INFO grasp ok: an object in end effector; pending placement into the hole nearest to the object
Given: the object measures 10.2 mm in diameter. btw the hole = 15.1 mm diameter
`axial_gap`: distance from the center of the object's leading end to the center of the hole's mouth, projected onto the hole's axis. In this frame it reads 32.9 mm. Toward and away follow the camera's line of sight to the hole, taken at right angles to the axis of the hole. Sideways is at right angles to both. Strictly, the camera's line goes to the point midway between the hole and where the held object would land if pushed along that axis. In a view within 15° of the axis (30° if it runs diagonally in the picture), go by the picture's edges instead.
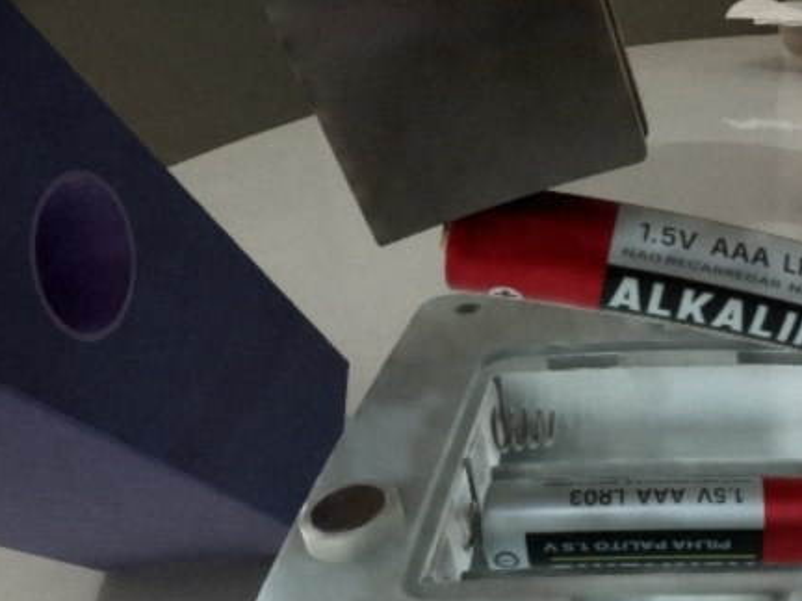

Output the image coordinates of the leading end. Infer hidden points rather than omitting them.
(444, 233)

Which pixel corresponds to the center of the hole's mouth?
(86, 254)

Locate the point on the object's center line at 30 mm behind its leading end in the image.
(778, 292)

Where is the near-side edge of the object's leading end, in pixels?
(433, 237)

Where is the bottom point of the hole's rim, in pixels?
(99, 332)

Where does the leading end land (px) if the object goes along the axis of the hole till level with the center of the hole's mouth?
(133, 292)

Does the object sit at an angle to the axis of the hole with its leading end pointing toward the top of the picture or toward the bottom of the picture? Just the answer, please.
up

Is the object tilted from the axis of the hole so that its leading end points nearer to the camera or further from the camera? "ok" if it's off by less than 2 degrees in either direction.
nearer

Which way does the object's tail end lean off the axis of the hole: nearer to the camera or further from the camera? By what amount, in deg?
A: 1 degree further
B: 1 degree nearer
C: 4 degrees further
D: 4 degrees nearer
C

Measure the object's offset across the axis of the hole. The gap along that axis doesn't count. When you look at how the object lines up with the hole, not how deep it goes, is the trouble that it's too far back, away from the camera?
Yes
